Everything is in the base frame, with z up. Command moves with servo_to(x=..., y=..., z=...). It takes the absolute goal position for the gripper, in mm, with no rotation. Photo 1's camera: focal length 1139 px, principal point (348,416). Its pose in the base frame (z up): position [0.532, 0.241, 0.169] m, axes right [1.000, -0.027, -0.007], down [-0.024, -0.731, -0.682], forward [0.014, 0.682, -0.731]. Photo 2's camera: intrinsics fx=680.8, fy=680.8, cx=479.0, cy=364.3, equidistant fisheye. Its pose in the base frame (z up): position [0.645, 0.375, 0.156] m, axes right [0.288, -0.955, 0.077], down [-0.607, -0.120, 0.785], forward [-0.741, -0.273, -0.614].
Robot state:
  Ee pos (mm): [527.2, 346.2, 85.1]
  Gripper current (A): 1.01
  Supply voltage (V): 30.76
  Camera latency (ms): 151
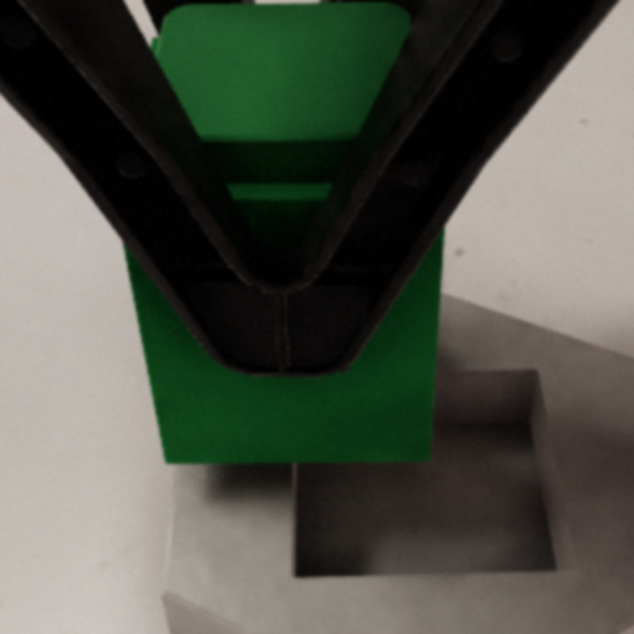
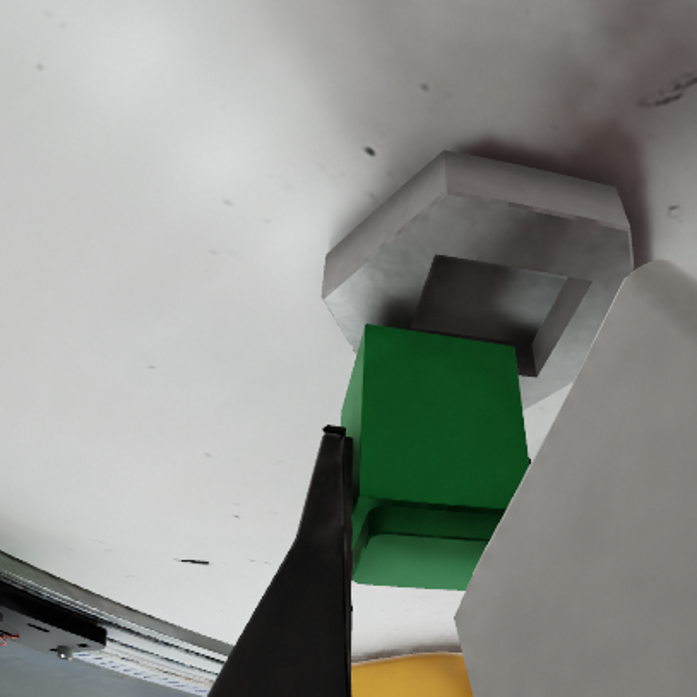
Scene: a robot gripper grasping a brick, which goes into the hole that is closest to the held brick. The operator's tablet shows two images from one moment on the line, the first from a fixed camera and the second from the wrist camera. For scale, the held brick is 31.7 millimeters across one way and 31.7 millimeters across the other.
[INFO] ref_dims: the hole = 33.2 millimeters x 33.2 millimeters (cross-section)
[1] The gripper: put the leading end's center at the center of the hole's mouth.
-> servo_to(x=542.6, y=334.6, z=79.4)
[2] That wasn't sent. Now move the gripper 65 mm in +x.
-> servo_to(x=592.2, y=346.2, z=85.1)
